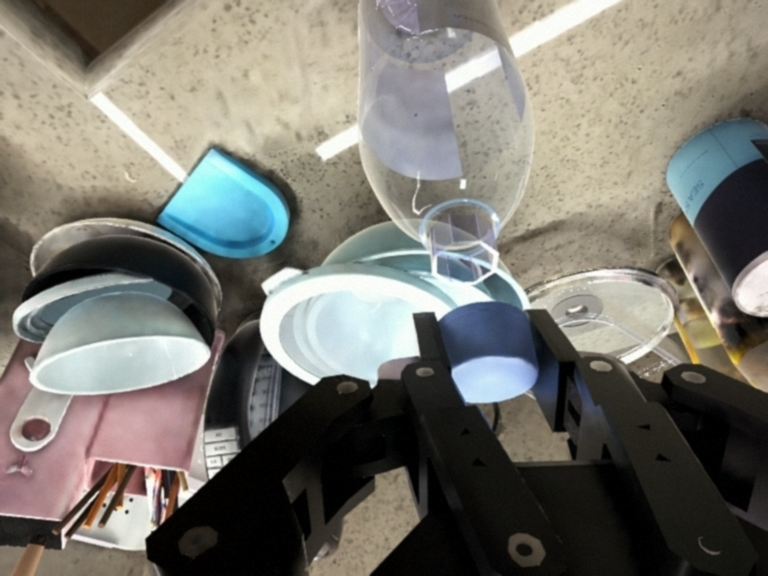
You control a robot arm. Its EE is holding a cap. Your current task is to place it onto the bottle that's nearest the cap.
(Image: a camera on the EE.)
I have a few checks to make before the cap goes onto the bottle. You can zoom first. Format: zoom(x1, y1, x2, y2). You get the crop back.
zoom(330, 200, 540, 410)
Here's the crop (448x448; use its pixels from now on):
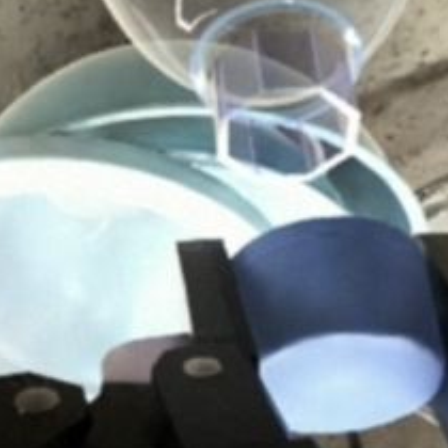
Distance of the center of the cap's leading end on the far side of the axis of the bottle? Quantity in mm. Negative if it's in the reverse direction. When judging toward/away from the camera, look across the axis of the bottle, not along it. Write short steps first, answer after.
Leading end at (321, 276), bottle at (287, 136)
Gap along the axis ≈ 30.4 mm
Pushed straight on, it lands at (296, 128)
Its miss has a component of 6.5 px closer to the camera
Scale that way ≈ 4.04 px/mm
Offset = 6.5 / 4.04 = 1.6 mm
Answer: -1.6
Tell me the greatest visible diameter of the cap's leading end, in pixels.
205
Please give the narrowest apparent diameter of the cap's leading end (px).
113
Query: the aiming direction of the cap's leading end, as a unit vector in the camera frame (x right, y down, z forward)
[-0.02, -0.77, 0.63]
